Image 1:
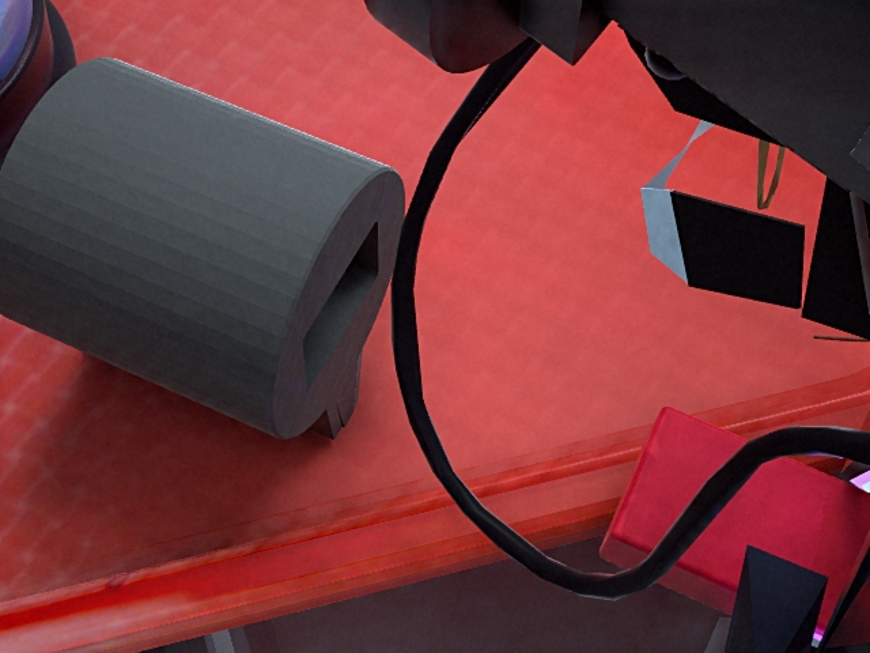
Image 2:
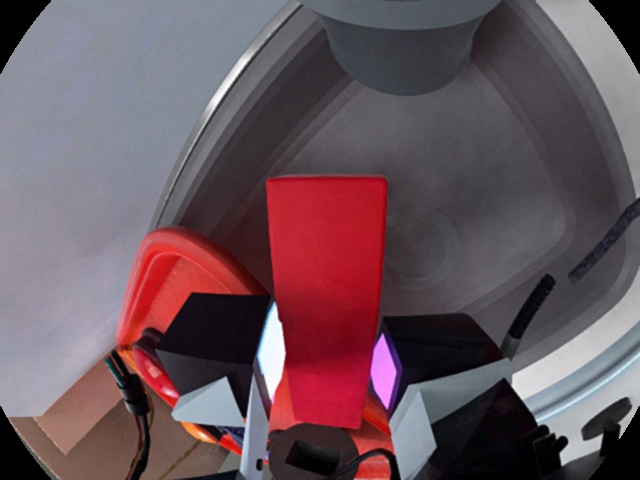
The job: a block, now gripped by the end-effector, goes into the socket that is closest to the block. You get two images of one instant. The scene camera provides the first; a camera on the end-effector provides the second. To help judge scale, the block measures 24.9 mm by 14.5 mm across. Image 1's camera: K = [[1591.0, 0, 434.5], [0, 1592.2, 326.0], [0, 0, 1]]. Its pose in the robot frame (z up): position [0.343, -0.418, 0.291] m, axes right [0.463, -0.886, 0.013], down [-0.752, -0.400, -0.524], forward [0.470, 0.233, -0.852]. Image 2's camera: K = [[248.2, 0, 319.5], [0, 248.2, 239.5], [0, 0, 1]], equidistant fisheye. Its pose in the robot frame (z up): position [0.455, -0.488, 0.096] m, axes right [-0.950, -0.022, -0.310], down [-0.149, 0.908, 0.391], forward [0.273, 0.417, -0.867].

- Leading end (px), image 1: (630, 480)
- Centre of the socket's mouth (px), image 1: (342, 305)
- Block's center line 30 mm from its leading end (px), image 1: (798, 554)
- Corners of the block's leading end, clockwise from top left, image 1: (664, 401), (609, 535), (596, 557), (648, 430)
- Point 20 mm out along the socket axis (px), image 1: (446, 349)
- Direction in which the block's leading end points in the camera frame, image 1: [-0.91, -0.39, 0.11]
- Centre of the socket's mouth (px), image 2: (313, 458)
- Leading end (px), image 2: (329, 411)
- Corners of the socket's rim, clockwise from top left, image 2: (295, 438), (342, 452), (332, 478), (284, 462)
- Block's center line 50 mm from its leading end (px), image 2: (330, 306)
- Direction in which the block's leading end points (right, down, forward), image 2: [0.02, 0.95, 0.30]
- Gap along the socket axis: 57 mm
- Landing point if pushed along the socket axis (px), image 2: (327, 451)
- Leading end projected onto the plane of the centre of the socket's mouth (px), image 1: (327, 351)
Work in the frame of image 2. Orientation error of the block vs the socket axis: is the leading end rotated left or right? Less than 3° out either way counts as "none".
none
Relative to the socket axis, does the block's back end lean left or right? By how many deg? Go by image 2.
0°
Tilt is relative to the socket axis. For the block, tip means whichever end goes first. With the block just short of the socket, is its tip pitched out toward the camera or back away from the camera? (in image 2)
Out toward the camera
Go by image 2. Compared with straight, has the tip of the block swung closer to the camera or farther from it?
closer
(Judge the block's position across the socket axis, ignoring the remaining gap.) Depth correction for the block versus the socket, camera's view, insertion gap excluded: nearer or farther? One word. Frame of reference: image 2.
nearer
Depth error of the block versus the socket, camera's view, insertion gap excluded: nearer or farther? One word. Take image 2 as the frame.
farther
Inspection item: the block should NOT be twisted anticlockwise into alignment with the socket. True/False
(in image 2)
True
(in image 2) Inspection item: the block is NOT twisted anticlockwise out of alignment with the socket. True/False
False
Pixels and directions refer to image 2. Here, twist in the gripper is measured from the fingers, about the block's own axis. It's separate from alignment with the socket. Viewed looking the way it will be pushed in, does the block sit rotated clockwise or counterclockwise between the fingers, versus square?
clockwise
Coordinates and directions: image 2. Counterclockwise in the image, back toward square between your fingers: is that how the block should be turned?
Yes
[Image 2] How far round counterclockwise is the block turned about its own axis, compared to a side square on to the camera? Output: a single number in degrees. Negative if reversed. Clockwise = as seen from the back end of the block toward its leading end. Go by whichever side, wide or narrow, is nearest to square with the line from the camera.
-9
